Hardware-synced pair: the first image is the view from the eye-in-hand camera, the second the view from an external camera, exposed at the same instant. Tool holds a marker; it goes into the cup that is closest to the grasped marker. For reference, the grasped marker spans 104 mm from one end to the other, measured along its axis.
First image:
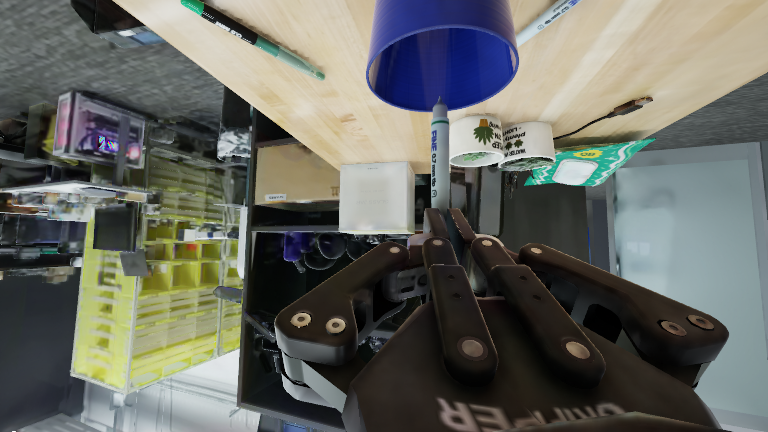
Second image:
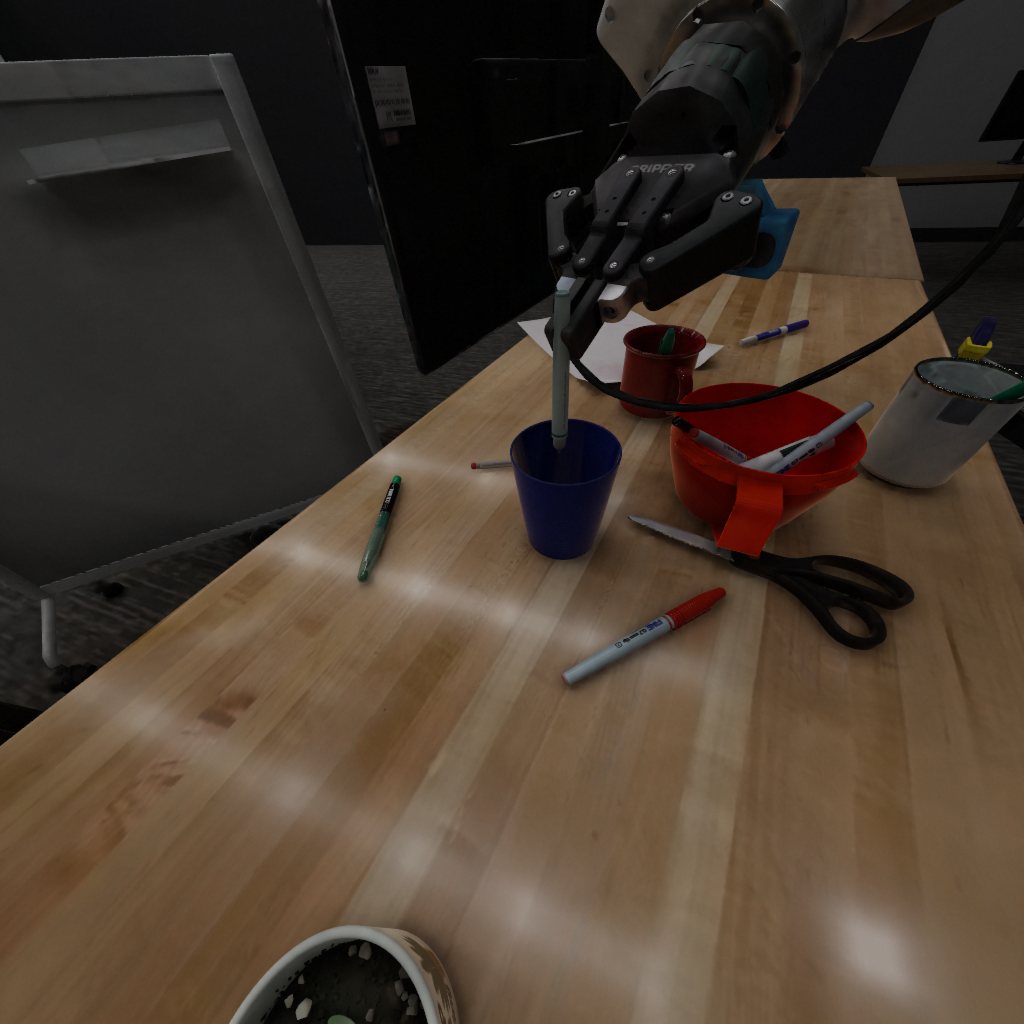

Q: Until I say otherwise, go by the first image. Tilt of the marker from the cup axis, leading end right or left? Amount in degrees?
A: 0°
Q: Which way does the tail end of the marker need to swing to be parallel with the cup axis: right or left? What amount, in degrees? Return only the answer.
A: 0°
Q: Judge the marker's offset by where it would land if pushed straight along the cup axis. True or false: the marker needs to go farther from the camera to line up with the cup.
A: False
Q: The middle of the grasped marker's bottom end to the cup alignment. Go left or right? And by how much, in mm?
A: Left, 0.6 mm
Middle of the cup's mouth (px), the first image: [438, 79]
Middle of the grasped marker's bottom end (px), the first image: [440, 96]
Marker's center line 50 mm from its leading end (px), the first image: [440, 178]
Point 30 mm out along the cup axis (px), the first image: [439, 131]
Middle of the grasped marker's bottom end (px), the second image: [559, 453]
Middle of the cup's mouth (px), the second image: [565, 448]
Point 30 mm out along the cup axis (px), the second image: [566, 412]
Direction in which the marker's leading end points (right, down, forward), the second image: [0.07, 0.70, 0.71]
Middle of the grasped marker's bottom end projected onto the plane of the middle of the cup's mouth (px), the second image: [559, 457]
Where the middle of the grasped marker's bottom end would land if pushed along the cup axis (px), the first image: [440, 90]
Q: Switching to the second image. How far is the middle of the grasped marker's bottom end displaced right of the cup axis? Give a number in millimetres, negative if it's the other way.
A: -4.2
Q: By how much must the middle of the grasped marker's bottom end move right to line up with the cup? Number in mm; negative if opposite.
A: 4.2
